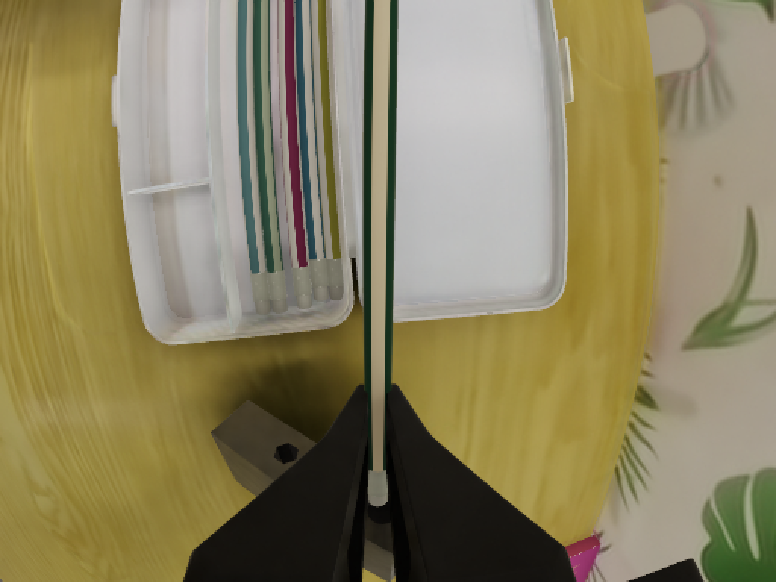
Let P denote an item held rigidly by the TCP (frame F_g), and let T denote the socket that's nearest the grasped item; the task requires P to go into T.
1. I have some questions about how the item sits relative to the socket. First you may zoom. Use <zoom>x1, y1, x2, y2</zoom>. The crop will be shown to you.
<zoom>290, 410, 450, 570</zoom>
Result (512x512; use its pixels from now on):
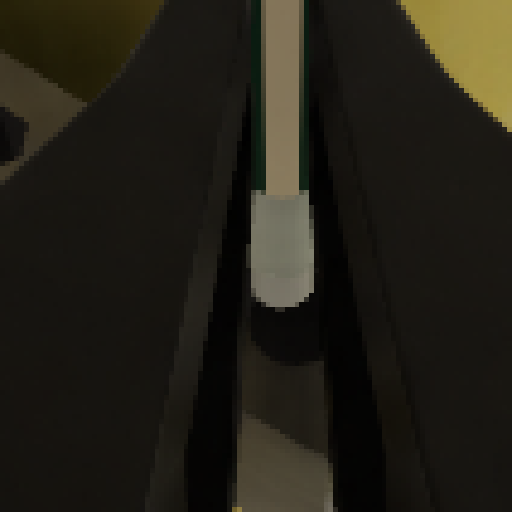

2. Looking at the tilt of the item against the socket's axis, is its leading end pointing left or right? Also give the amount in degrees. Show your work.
Leading end at [281, 288]
30 mm back along its center line: [281, 84]
If it were straight, that would be at [281, 143]
The difference has a component of 0.6 px left
At about 11.02 px/mm, that's 0.6 / 11.02 = 0.1 mm
Its rear end leans asin(0.1 / 30) = 0° that way
Final answer: 0°

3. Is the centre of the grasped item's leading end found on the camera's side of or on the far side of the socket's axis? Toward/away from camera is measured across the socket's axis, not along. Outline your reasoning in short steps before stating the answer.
Leading end at [281, 288], socket at [296, 322]
Gap along the axis ≈ 3.2 mm
Pushed straight in, it lands at [282, 301]
Its miss has a component of 21.5 px away from the camera
Scale that way ≈ 8.04 px/mm
Offset = 21.5 / 8.04 = 2.7 mm
Final answer: far side

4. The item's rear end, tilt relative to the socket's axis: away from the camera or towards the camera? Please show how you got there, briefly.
If it were straight, the item would be seen about 26° from end-on
It's seen about 40° from end-on
Its rear end leans 40 - 26 = 14° away from the camera, so its leading end points towards the camera
Final answer: away
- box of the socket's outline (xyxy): [247, 281, 344, 365]
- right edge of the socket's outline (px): [344, 322]
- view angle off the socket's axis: 24°
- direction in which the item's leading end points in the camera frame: [-0.01, 0.94, 0.34]
